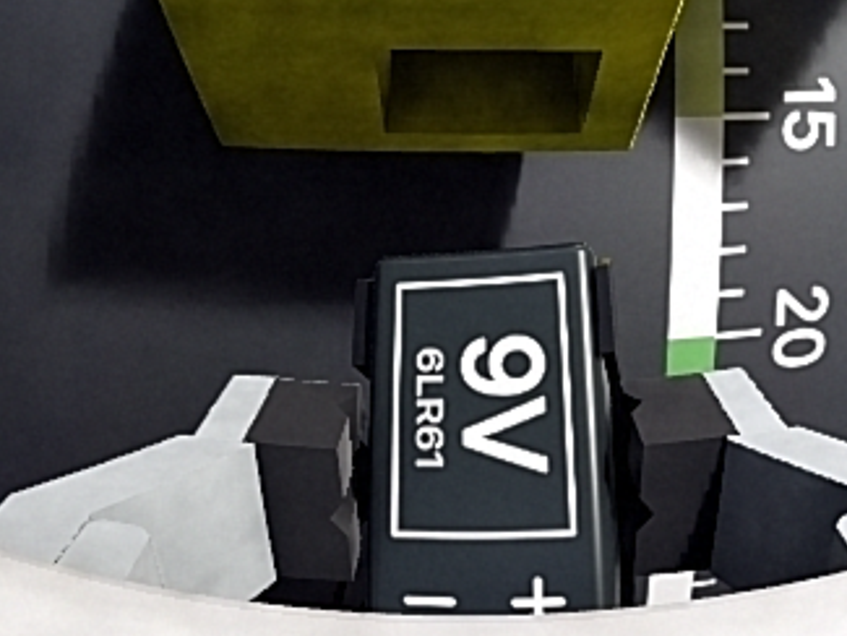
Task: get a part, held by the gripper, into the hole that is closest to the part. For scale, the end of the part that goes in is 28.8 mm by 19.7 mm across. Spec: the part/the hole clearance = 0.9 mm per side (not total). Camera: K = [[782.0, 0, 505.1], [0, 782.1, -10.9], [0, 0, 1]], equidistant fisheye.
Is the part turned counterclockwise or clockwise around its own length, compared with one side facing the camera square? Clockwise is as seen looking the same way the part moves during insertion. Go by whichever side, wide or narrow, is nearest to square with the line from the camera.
Counterclockwise
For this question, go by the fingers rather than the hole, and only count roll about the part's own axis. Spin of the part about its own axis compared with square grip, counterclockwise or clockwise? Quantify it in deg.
Counterclockwise, 11°
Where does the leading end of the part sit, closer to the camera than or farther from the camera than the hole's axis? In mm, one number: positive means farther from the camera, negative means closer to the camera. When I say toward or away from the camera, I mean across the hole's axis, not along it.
0
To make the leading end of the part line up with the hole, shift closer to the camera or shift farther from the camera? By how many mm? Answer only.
0 mm
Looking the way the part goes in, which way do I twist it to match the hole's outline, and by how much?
Clockwise, 13°
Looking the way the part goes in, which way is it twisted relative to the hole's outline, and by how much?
Counterclockwise, 13°
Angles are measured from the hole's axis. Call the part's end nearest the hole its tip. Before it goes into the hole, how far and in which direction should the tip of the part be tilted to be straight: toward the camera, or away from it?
3° away from the camera
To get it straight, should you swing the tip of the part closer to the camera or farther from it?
farther
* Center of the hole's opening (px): (486, 95)
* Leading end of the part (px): (494, 265)
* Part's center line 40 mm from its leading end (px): (501, 586)
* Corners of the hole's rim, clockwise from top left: (373, 49), (603, 50), (581, 133), (384, 133)
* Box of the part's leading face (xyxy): [379, 231, 613, 291]
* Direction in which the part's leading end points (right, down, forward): [-0.02, -0.78, 0.63]
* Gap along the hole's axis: 26 mm
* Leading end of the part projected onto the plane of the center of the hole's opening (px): (489, 95)
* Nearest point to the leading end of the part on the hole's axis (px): (490, 265)
